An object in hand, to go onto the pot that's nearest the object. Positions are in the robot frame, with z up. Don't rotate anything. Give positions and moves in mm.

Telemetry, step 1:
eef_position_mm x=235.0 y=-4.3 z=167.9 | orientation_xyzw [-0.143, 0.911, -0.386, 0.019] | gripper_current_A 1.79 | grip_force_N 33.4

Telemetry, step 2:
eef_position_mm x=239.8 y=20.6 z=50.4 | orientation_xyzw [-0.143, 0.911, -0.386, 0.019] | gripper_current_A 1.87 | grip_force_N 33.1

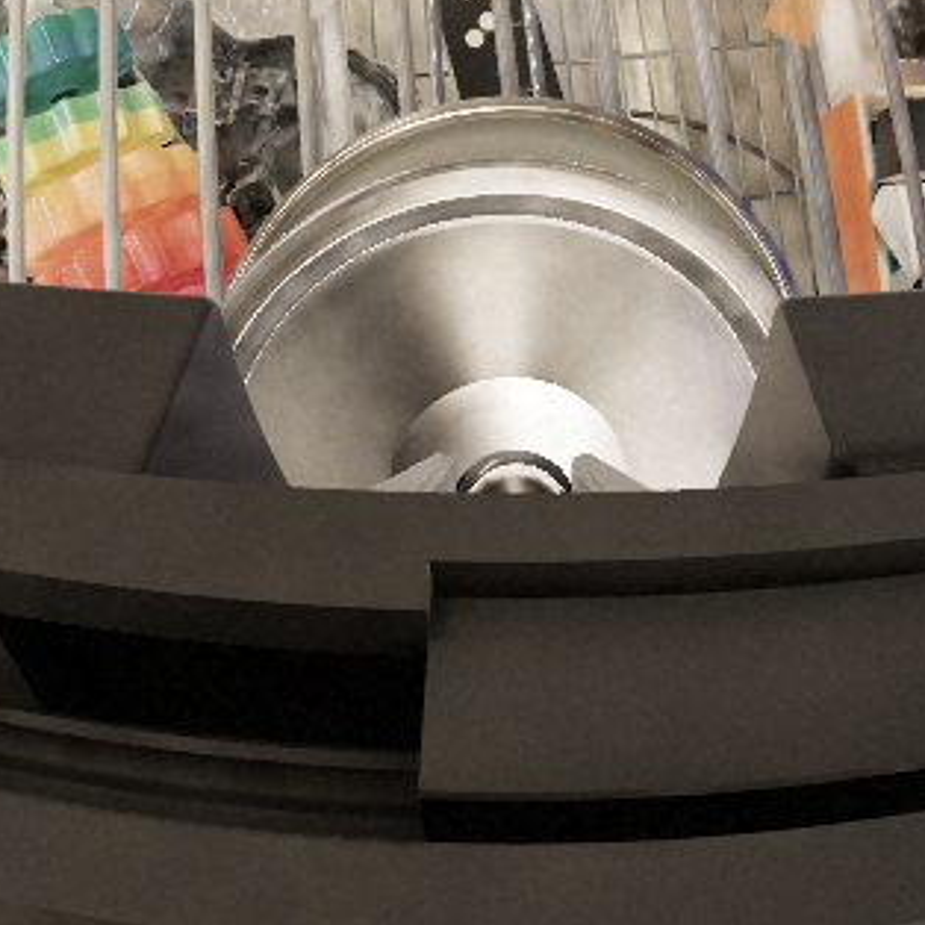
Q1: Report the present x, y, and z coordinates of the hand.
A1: x=239.8 y=20.6 z=50.4
